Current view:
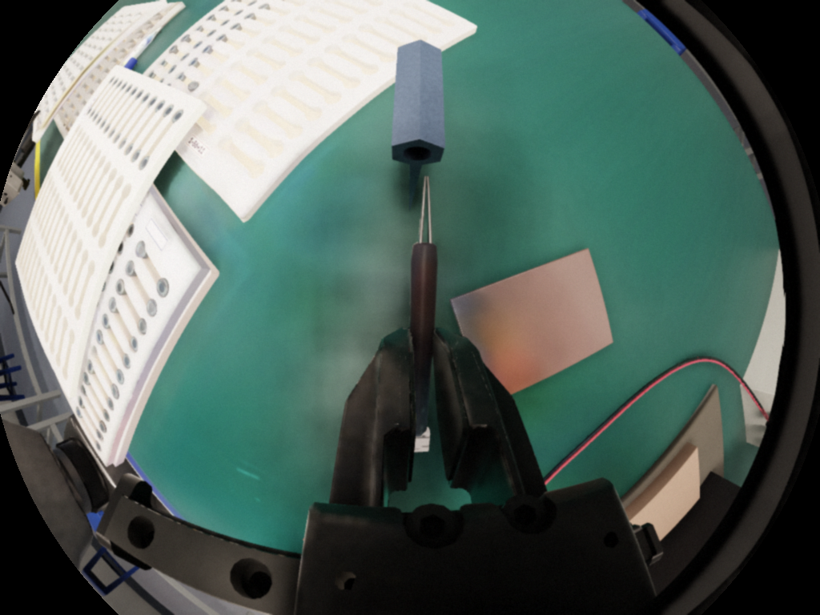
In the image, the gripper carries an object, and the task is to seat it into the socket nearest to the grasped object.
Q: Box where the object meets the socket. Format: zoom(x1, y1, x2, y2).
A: zoom(360, 120, 510, 270)
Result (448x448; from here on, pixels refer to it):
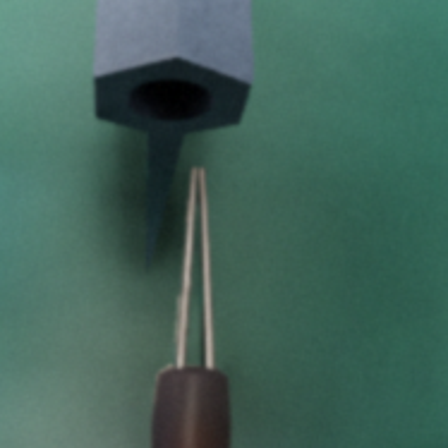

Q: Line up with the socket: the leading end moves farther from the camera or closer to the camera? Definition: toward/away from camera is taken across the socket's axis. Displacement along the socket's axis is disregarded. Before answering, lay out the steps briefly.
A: Leading end at [198, 167], socket at [170, 100]
Gap along the axis ≈ 5.5 mm
Pushed straight in, it lands at [198, 123]
Its miss has a component of 22.2 px farther from the camera
Scale that way ≈ 4.26 px/mm
Offset = 22.2 / 4.26 = 5.2 mm
=> Closer

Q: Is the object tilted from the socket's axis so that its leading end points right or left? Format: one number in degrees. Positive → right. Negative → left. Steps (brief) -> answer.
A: Leading end at [198, 167]
30 mm back along its center line: [190, 438]
If it were straight, that would be at [195, 438]
The difference has a component of 3.2 px left
At about 9.44 px/mm, that's 3.2 / 9.44 = 0.3 mm
Its back end leans asin(0.3 / 30) = 1° that way, so its leading end points right
=> 1

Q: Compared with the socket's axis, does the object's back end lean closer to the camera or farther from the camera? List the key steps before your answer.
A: If it were straight, the object would be seen about 65° from end-on
It's seen about 79° from end-on
Its back end leans 79 - 65 = 14° farther from the camera, so its leading end points closer to the camera
=> Farther
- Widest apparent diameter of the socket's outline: 88 px
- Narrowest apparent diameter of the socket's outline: 41 px
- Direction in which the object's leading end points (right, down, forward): [0.02, -0.96, -0.26]
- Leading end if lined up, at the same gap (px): [169, 146]
